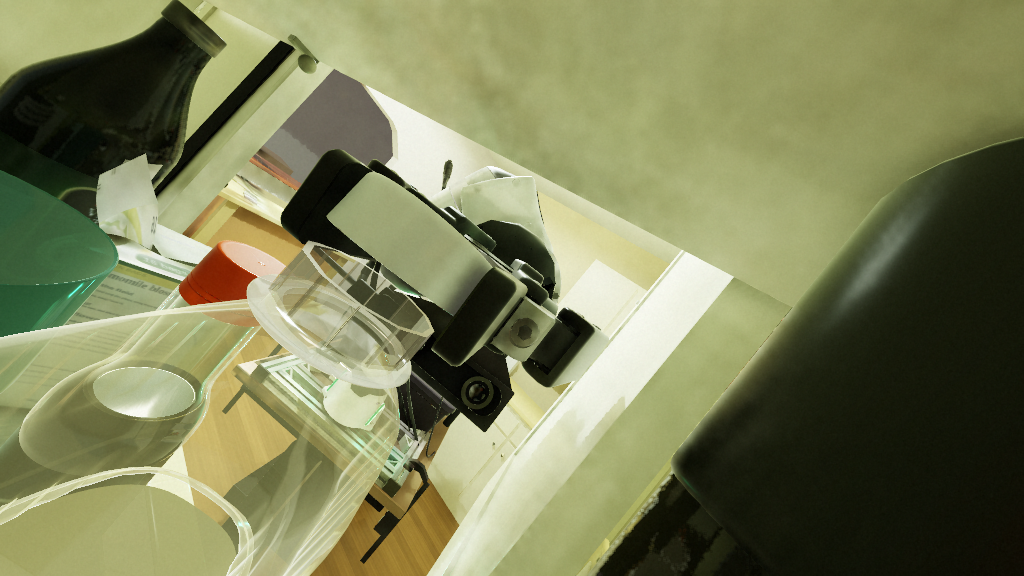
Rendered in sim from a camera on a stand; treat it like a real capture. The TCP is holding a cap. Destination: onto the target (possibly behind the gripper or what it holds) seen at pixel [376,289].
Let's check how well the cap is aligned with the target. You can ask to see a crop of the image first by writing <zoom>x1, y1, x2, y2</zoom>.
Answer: <zoom>220, 110, 540, 430</zoom>
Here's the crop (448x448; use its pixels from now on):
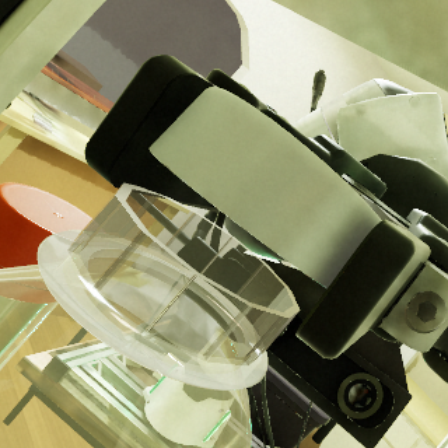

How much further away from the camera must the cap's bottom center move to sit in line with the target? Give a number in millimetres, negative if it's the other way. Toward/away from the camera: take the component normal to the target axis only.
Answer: -1.1

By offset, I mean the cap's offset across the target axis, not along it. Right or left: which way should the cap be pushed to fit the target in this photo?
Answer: It should be pushed to the left.

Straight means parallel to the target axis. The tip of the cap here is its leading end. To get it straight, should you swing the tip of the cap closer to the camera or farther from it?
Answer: farther

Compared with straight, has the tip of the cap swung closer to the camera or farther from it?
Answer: closer
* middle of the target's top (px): (218, 250)
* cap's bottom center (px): (256, 229)
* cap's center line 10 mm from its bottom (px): (293, 186)
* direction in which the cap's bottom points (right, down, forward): [-0.61, 0.78, -0.14]
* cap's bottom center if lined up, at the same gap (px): (244, 221)
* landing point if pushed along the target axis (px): (231, 258)
